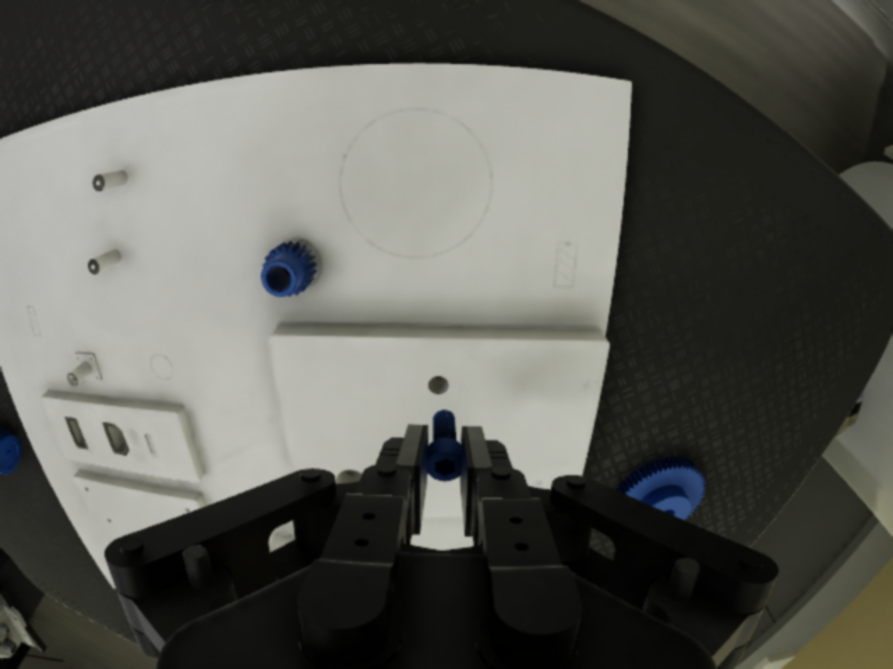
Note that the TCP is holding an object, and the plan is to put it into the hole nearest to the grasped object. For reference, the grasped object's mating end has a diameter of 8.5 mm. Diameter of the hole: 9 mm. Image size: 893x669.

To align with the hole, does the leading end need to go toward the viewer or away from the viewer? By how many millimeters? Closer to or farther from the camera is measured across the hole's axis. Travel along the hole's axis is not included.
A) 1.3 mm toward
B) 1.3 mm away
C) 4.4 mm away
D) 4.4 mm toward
C

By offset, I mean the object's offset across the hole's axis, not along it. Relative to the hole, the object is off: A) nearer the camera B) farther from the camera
A

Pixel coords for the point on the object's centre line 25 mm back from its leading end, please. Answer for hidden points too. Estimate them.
(445, 460)

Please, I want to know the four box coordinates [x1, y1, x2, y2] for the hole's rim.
[428, 376, 448, 394]

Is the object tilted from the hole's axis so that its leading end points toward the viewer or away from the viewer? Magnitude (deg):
Toward, 0.1 degrees

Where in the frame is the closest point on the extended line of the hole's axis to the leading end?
(437, 427)

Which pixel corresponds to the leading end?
(443, 418)

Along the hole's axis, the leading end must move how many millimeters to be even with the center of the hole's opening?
32.0 mm

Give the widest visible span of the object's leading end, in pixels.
22 px

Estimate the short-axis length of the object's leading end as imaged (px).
18 px

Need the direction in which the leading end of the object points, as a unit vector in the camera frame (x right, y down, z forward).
[-0.02, -0.40, 0.91]

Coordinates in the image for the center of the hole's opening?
(438, 385)

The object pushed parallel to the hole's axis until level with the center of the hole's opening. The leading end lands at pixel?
(443, 376)

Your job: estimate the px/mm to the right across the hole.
2.3

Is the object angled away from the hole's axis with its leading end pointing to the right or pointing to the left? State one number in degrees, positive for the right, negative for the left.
-0.7
